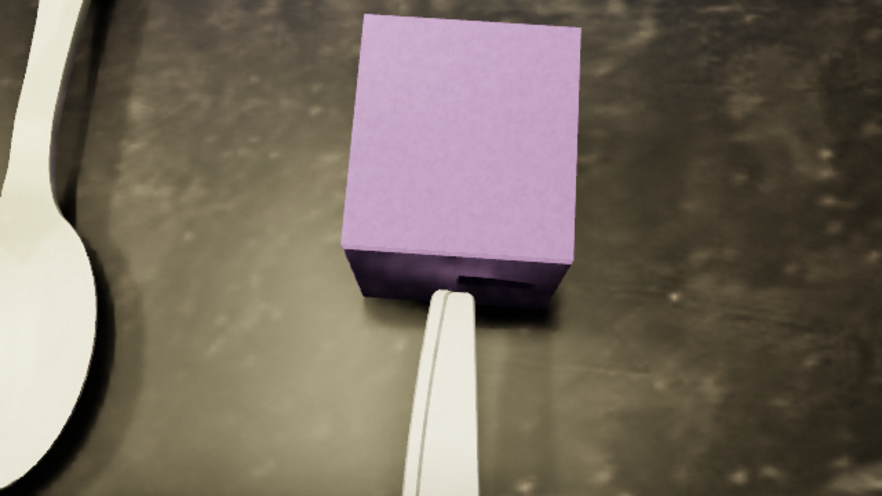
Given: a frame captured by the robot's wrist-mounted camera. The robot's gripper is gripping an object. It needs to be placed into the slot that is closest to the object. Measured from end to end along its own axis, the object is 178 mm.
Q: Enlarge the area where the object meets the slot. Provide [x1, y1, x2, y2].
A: [290, 186, 600, 496]
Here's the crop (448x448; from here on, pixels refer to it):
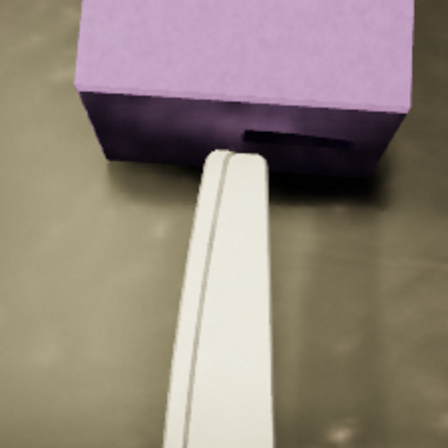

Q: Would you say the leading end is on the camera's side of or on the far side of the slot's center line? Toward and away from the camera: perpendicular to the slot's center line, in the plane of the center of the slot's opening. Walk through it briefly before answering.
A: Leading end at (237, 154), slot at (297, 139)
Gap along the axis ≈ 2.6 mm
Pushed straight in, it lands at (238, 132)
Its miss has a component of 3.2 px towards the camera
Scale that way ≈ 1.92 px/mm
Offset = 3.2 / 1.92 = 1.7 mm
So: camera's side

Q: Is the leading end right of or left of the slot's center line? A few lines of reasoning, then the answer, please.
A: Leading end at (237, 154), slot at (297, 139)
Gap along the axis ≈ 2.6 mm
Pushed straight in, it lands at (238, 132)
Its miss has a component of 59.5 px left
Scale that way ≈ 8.64 px/mm
Offset = 59.5 / 8.64 = 6.9 mm
So: left
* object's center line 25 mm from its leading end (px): (221, 376)
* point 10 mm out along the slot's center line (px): (293, 224)
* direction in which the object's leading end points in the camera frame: [0.07, -0.96, 0.26]
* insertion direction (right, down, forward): [0.07, -0.96, 0.25]
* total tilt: 1°
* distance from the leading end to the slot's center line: 7.1 mm
